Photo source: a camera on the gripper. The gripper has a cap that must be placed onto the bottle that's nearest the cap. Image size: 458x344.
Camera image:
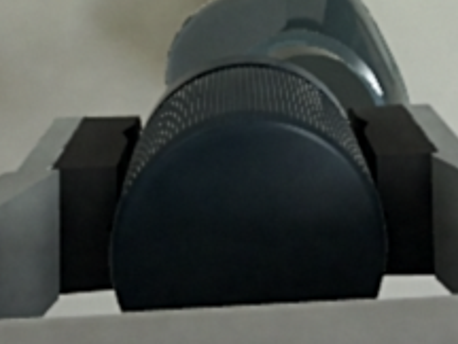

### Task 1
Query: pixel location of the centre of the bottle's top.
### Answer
(313, 144)
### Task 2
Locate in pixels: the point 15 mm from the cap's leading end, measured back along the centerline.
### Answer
(249, 235)
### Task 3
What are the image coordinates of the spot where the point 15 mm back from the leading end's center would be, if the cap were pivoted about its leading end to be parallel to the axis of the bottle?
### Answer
(247, 204)
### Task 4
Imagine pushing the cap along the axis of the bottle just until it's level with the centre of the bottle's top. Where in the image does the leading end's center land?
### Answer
(245, 151)
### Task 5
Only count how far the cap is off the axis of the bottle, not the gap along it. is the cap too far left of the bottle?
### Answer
yes
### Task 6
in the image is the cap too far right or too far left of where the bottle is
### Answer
too far left
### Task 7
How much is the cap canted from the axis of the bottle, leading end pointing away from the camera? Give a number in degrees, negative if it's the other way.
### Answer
-15
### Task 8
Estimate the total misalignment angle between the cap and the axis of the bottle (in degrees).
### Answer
15°
